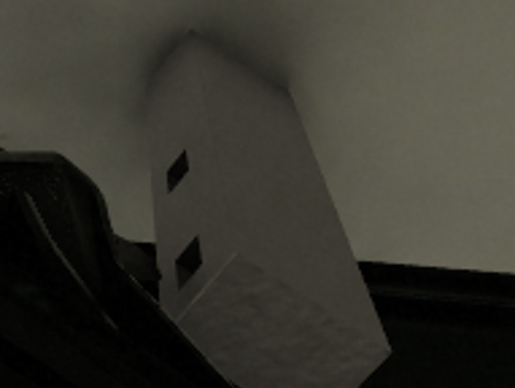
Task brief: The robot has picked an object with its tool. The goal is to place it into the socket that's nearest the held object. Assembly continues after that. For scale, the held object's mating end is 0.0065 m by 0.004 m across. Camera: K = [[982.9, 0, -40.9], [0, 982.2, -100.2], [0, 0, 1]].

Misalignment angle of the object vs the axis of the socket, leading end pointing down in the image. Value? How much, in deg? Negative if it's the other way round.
-5
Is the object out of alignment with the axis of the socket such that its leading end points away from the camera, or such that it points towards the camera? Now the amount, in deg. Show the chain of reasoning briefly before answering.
If it were straight, the object would be seen about 69° from end-on
It's seen about 47° from end-on
Its tail end leans 69 - 47 = 22° towards the camera, so its leading end points away from the camera
Answer: away, 22 degrees
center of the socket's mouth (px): [188, 262]
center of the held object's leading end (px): [158, 273]
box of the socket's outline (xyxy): [175, 233, 202, 292]
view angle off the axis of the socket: 68 degrees
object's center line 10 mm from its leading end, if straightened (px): [120, 248]
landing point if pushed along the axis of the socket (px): [170, 280]
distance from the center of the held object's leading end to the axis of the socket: 6.8 mm
